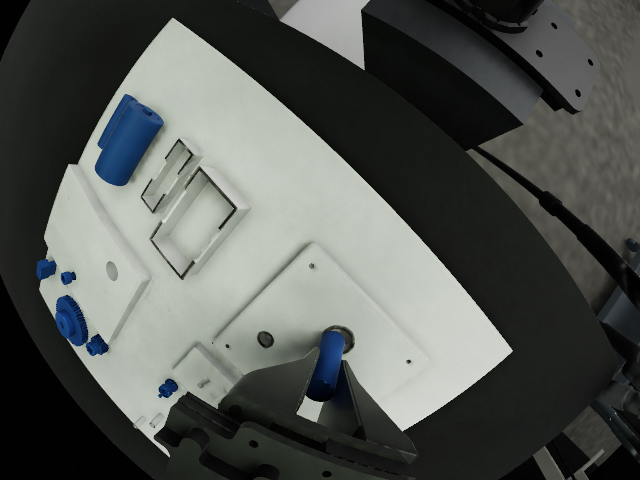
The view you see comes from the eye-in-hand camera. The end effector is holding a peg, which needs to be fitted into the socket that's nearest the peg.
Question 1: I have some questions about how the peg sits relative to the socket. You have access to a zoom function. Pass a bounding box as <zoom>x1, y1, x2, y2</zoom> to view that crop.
<zoom>280, 310, 380, 410</zoom>
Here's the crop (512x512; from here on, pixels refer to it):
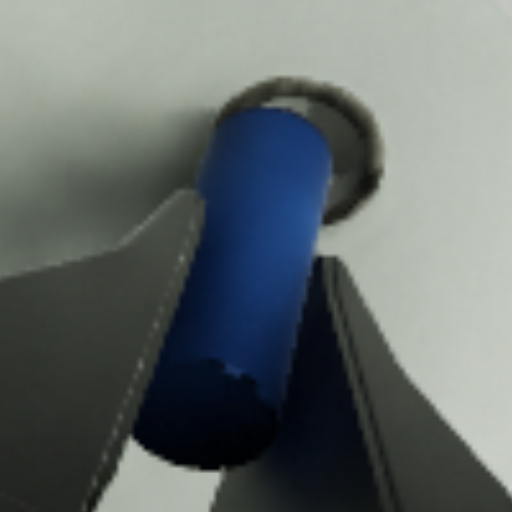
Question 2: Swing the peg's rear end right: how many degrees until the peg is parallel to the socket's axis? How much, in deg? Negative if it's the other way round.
0
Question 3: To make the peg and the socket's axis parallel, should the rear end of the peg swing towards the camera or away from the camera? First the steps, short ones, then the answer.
If it were straight, the peg would be seen about 30° from end-on
It's seen about 33° from end-on
Its rear end leans 33 - 30 = 3° away from the camera, so its leading end points towards the camera
Final answer: towards
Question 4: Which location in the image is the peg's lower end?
x=270, y=157
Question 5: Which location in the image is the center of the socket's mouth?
x=296, y=158
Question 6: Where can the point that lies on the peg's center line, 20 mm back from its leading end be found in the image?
x=244, y=248
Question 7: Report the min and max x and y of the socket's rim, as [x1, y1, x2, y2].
[228, 98, 364, 215]
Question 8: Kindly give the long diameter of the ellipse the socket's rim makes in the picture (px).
137
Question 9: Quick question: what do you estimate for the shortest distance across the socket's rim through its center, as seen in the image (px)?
117
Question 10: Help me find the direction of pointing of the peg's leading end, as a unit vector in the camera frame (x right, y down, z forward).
[0.18, -0.21, 0.96]
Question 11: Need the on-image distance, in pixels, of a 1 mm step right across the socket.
8.0
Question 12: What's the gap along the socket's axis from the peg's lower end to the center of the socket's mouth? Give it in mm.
1.7 mm
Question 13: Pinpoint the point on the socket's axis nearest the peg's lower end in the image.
x=294, y=164
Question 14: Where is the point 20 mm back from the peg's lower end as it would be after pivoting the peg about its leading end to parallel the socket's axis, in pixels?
x=247, y=240
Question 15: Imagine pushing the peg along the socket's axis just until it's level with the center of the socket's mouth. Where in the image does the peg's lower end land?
x=271, y=150
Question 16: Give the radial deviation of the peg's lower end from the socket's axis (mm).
3.2
